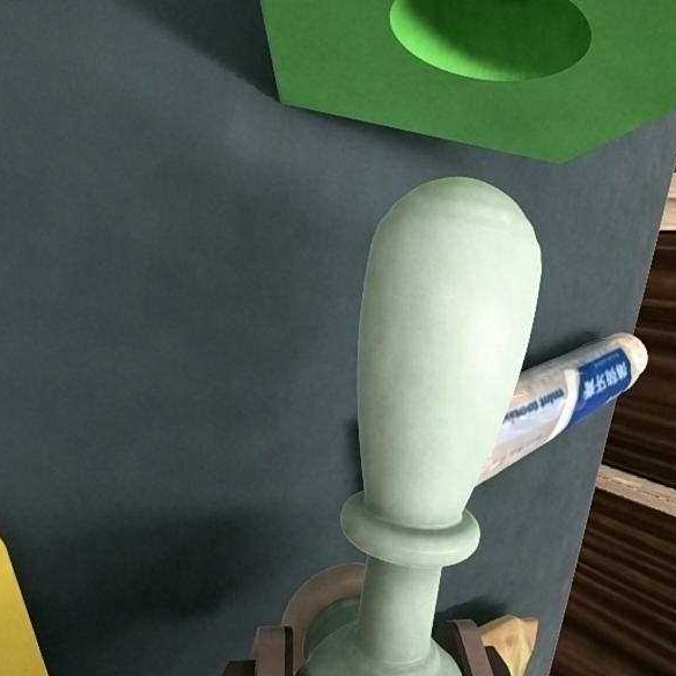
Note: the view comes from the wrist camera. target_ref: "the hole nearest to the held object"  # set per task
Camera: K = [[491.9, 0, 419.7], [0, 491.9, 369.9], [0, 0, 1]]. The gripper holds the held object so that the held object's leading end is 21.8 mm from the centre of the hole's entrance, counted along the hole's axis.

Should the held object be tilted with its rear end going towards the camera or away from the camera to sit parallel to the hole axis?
away
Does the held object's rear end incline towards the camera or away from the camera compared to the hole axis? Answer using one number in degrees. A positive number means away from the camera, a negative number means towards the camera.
-3
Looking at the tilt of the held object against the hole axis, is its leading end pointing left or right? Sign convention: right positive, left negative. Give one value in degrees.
1
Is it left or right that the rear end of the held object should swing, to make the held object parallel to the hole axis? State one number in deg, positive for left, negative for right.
-1
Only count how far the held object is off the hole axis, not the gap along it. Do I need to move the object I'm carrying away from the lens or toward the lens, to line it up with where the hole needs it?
I need to move it toward the lens.
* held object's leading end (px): (469, 180)
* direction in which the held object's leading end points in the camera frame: [0.17, -0.98, -0.10]
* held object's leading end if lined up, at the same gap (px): (468, 173)
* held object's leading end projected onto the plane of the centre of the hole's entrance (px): (488, 51)
